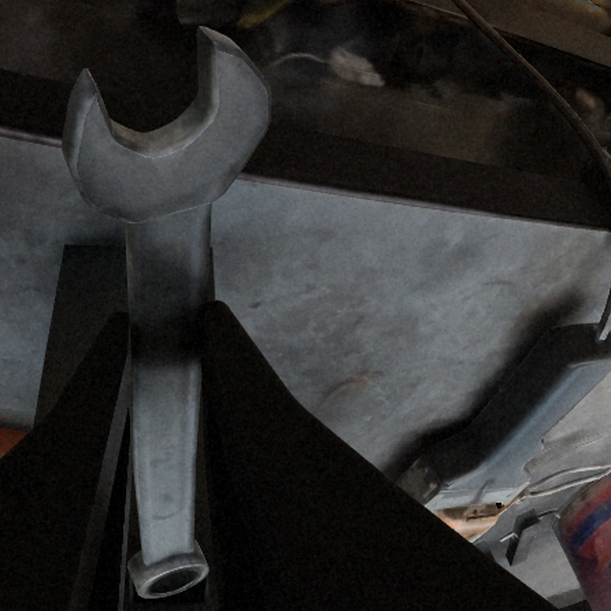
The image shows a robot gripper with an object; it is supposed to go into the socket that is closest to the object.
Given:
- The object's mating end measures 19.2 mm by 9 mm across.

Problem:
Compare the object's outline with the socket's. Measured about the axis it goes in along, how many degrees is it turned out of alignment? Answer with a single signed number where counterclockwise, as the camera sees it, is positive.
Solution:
+20.7 degrees
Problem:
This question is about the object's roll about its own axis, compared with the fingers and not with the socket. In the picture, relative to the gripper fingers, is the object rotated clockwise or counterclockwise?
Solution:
It's rotated counterclockwise.
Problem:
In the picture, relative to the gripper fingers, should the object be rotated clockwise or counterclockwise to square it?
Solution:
It should be rotated clockwise.
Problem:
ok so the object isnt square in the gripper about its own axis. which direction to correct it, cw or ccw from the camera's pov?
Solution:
cw
